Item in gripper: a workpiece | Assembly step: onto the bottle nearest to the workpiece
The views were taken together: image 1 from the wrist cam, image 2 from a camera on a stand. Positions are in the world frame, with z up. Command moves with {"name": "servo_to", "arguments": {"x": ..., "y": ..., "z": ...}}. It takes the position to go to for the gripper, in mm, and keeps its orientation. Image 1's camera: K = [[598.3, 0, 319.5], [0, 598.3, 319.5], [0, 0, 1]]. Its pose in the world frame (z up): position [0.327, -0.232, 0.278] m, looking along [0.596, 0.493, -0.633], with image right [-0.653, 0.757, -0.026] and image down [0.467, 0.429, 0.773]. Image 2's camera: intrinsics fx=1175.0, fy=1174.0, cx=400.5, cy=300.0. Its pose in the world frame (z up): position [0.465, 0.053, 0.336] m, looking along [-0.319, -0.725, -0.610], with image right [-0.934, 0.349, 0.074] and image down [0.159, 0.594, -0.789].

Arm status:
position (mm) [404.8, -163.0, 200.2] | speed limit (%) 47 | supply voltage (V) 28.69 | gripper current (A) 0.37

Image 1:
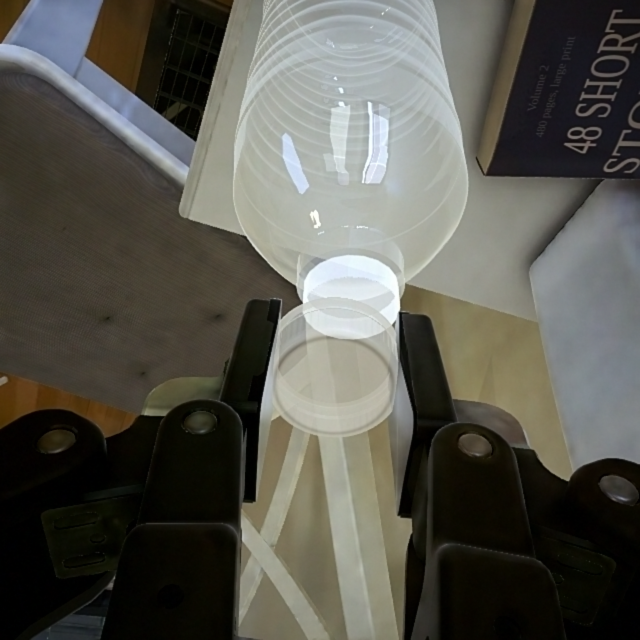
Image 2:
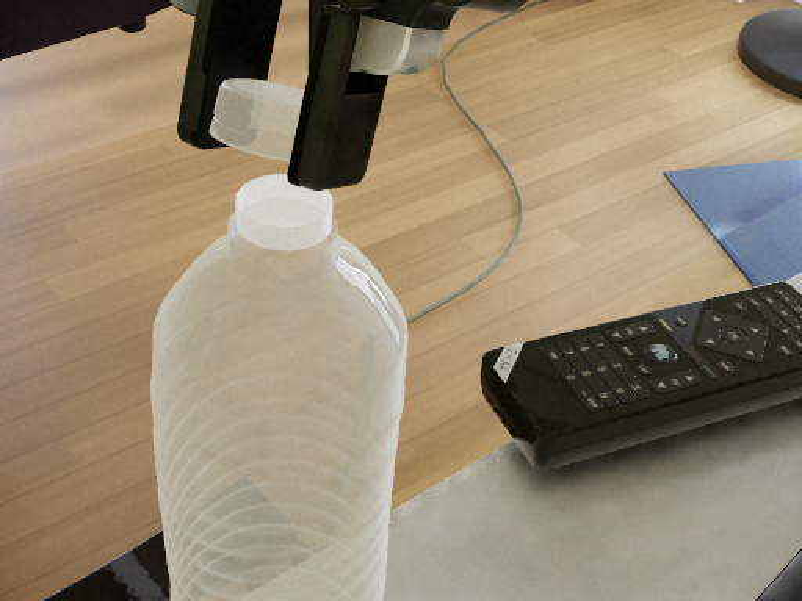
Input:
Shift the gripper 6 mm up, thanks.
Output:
{"name": "servo_to", "arguments": {"x": 404.8, "y": -163.0, "z": 206.2}}

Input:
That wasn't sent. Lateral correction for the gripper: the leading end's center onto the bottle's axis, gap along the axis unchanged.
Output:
{"name": "servo_to", "arguments": {"x": 402.8, "y": -160.0, "z": 200.2}}

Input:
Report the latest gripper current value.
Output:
0.37 A
